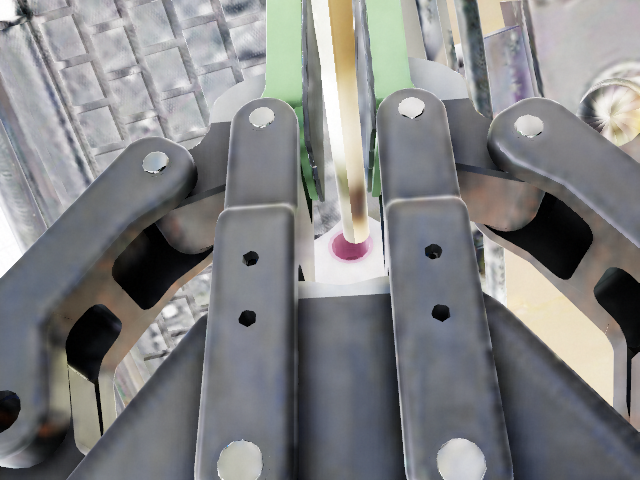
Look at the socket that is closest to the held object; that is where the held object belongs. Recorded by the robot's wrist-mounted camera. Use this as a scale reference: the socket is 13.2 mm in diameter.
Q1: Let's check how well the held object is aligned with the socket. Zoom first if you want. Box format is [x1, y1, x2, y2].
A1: [280, 140, 430, 290]
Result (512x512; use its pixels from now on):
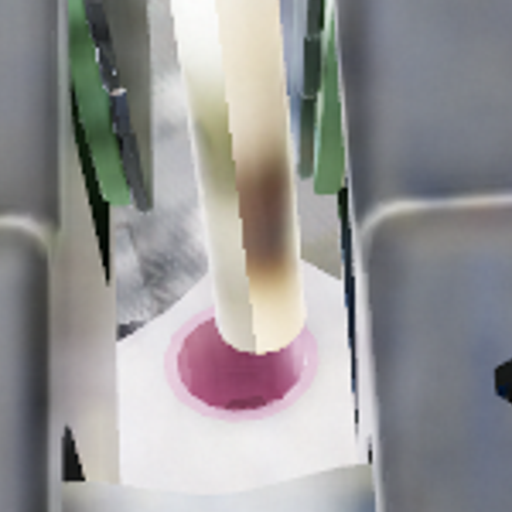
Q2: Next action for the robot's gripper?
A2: Swing the held object's back end 3.5° away from the camera, pivoting on its leading end. Shift the held object 2.5 mm left. Then push it straight in.
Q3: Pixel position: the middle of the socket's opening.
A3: (240, 359)
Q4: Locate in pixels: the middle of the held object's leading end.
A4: (261, 317)
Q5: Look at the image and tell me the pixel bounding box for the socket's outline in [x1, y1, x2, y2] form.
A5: [177, 310, 305, 410]
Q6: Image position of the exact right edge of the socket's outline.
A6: (306, 352)
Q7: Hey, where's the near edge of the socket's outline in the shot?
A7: (246, 411)
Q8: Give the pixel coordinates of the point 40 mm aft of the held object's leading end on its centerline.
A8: (230, 34)
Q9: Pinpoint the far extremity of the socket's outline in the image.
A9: (235, 310)
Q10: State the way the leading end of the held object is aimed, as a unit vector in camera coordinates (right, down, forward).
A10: [0.11, 0.58, 0.80]
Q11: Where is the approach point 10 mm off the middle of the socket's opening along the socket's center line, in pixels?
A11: (233, 296)
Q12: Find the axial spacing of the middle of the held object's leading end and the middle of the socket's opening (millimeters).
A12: 6.2 mm
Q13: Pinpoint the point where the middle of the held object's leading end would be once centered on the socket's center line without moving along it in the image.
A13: (236, 321)
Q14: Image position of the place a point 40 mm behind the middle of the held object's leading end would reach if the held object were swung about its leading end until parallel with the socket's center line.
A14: (229, 14)
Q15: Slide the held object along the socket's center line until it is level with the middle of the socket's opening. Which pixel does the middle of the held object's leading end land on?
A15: (264, 356)
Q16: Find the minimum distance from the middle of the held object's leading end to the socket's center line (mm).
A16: 2.5 mm
